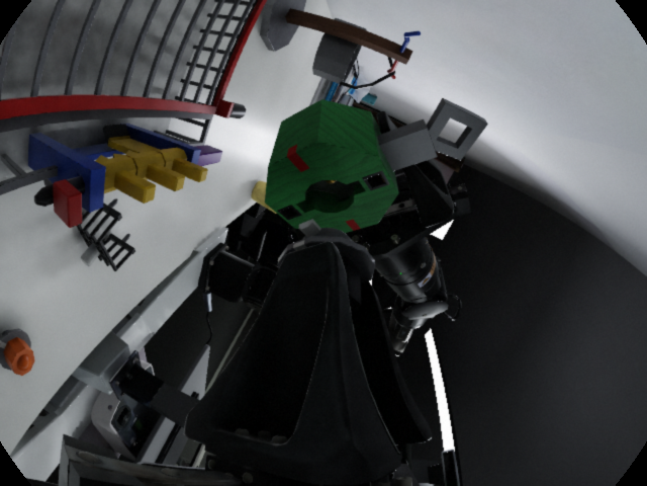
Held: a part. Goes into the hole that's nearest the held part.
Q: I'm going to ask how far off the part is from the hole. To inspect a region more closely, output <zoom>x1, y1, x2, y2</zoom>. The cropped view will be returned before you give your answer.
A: <zoom>280, 150, 400, 270</zoom>
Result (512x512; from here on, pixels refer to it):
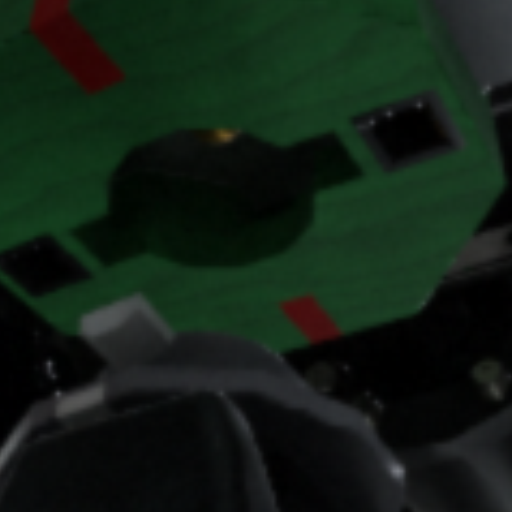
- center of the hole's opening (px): (212, 202)
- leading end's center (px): (201, 395)
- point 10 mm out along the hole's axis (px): (209, 267)
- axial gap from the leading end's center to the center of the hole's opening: 27.3 mm
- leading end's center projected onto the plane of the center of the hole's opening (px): (210, 204)
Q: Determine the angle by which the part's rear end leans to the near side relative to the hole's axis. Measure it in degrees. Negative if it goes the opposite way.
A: +8
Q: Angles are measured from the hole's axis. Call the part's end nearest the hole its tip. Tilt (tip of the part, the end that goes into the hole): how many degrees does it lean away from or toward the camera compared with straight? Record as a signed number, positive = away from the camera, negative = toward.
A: 8°
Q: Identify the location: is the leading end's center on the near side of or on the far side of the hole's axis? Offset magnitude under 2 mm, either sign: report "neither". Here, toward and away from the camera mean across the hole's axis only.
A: neither
